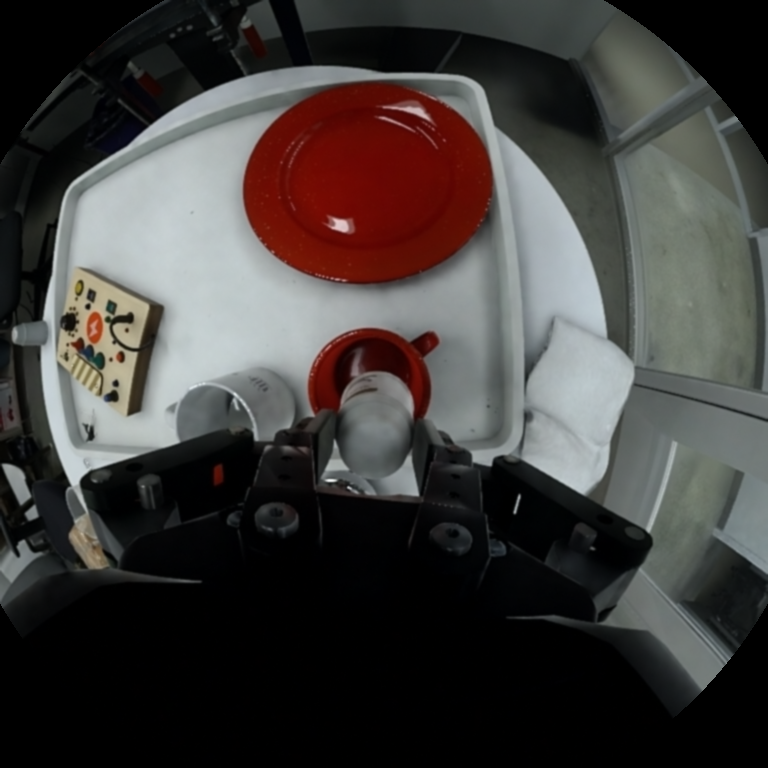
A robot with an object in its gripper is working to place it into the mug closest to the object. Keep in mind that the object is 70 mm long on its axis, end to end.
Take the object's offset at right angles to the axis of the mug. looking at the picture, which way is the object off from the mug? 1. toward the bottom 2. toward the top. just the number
1

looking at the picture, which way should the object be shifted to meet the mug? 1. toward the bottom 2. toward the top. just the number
2

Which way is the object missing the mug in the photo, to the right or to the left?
It's missing it to the right.

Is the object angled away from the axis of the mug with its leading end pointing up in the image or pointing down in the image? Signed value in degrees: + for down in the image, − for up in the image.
-2

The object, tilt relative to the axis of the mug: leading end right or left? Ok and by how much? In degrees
0°
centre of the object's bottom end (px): [377, 406]
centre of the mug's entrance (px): [368, 391]
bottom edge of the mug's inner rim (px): [369, 445]
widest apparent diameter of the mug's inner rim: 112 px
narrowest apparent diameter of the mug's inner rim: 110 px
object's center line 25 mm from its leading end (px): [376, 418]

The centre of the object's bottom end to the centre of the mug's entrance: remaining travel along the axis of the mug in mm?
Unclear from nearly end-on: roughly 28 to 51 mm. A look from the side would help.
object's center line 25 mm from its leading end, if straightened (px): [376, 417]
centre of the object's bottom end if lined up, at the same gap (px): [366, 400]
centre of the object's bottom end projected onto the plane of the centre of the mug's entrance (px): [378, 396]
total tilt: 2°
